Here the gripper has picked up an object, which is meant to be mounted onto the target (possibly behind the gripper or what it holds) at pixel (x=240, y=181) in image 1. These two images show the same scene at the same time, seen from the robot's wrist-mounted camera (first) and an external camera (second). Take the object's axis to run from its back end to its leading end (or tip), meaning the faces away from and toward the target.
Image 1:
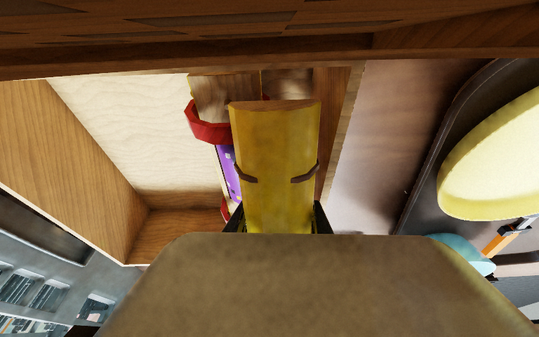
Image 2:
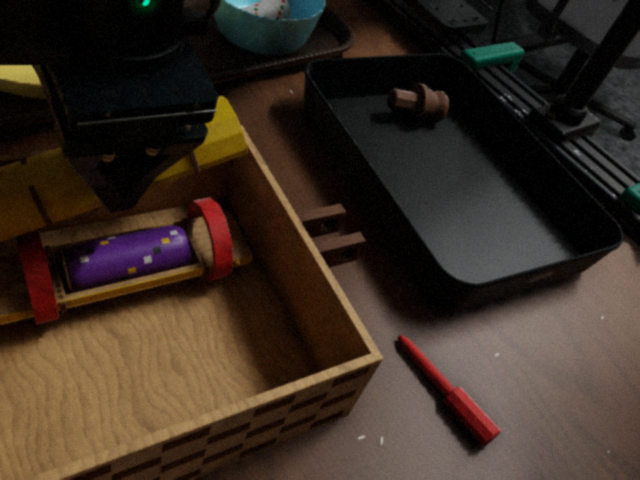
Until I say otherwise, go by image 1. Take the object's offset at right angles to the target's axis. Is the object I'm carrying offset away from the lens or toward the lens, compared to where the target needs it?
It's offset toward the lens.
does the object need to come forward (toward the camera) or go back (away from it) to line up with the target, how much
back, 2 mm
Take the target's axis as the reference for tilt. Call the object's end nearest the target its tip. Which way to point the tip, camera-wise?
Toward the camera.
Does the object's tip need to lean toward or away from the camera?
It needs to lean toward the camera.
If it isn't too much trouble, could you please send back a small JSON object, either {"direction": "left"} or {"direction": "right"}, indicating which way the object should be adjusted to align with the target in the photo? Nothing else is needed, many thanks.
{"direction": "left"}
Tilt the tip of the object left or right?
Left
